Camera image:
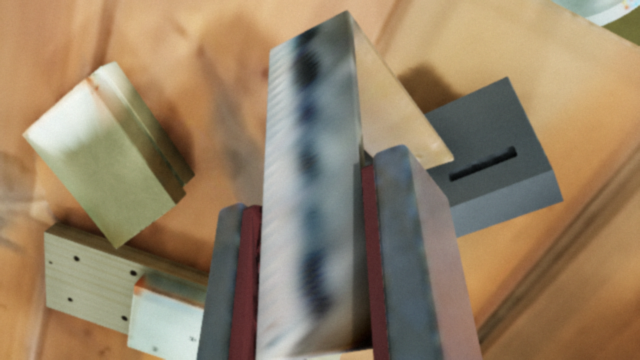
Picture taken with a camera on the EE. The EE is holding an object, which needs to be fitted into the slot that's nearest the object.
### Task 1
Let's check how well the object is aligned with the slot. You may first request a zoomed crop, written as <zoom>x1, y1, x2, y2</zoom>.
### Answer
<zoom>270, 0, 530, 260</zoom>
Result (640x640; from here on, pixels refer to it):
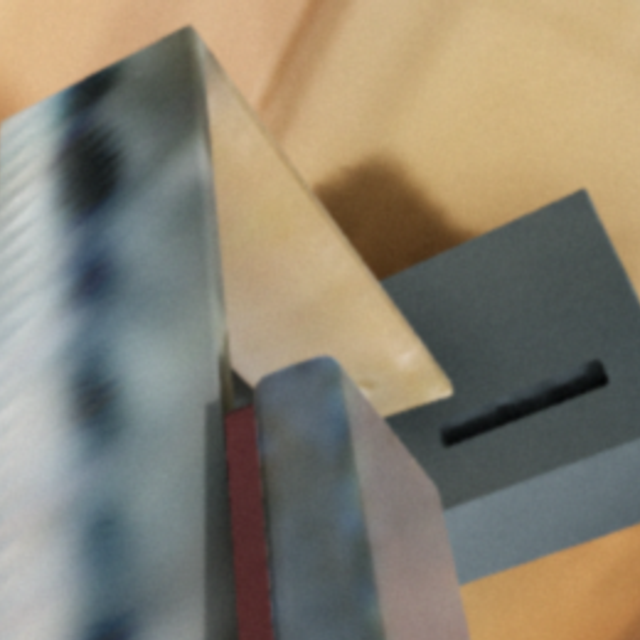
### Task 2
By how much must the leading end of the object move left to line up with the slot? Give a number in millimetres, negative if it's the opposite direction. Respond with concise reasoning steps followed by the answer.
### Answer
Leading end at x=377, y=413, slot at x=519, y=404
Gap along the axis ≈ 5.9 mm
Pushed straight in, it lands at x=393, y=434
Its miss has a component of 122.0 px left
Scale that way ≈ 8.43 px/mm
Offset = 122.0 / 8.43 = 14.5 mm
Answer: -14.5
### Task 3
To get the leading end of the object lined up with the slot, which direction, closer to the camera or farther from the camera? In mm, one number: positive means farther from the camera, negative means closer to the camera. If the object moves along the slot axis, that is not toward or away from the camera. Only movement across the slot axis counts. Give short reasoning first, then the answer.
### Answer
Leading end at x=377, y=413, slot at x=519, y=404
Gap along the axis ≈ 5.9 mm
Pushed straight in, it lands at x=393, y=434
Its miss has a component of 40.4 px farther from the camera
Scale that way ≈ 6.94 px/mm
Offset = 40.4 / 6.94 = 5.8 mm
Answer: -5.8
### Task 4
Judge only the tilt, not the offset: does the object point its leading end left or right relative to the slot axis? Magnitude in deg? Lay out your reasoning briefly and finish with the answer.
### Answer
Leading end at x=377, y=413
50 mm back along its center line: x=172, y=161
If it were straight, that would be at x=181, y=158
The difference has a component of 10.1 px left
At about 11.2 px/mm, that's 10.1 / 11.2 = 0.9 mm
Its rear end leans asin(0.9 / 50) = 1° that way, so its leading end points right
Answer: right, 1°
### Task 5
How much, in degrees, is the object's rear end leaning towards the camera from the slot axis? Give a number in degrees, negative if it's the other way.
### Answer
-1
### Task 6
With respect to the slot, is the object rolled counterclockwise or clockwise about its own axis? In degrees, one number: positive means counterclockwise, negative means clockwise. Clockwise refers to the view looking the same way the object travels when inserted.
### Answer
-6
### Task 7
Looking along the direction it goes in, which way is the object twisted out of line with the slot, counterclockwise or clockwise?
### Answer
It's twisted 6° clockwise out of line.
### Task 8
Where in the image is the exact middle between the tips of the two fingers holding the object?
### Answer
x=149, y=510
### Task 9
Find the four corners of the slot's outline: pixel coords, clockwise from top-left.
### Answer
x=435, y=423, x=599, y=357, x=610, y=383, x=443, y=449
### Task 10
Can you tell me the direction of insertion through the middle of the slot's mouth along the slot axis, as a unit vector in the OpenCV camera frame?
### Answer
[0.51, 0.44, 0.74]
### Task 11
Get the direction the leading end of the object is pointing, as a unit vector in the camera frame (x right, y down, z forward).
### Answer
[0.53, 0.44, 0.73]
